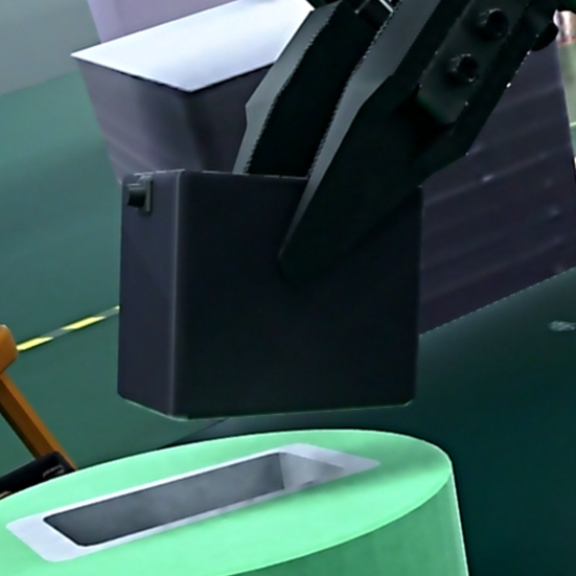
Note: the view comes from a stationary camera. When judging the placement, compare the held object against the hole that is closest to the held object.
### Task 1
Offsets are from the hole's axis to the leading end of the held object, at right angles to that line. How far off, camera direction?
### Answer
5.9 mm too close to the camera.
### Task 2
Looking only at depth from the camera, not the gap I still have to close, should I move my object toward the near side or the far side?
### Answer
Toward the far side.
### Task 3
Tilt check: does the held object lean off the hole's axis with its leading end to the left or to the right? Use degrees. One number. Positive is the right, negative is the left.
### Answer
-11
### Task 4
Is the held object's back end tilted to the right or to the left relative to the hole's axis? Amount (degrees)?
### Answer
11 degrees right
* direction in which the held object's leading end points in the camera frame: [-0.03, 1.00, 0.05]
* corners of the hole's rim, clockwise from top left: (38, 518), (280, 450), (350, 469), (83, 549)
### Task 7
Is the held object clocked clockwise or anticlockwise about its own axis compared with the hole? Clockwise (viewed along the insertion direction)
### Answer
anticlockwise
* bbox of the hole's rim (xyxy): [38, 450, 350, 549]
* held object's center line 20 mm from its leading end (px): (271, 292)
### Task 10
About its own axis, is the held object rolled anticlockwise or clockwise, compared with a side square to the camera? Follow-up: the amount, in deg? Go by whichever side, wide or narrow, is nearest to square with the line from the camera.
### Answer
30 degrees anticlockwise
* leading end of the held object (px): (268, 403)
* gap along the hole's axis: 15.4 mm
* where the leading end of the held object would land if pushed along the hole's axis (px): (281, 485)
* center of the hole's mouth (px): (194, 493)
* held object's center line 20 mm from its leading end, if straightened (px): (250, 294)
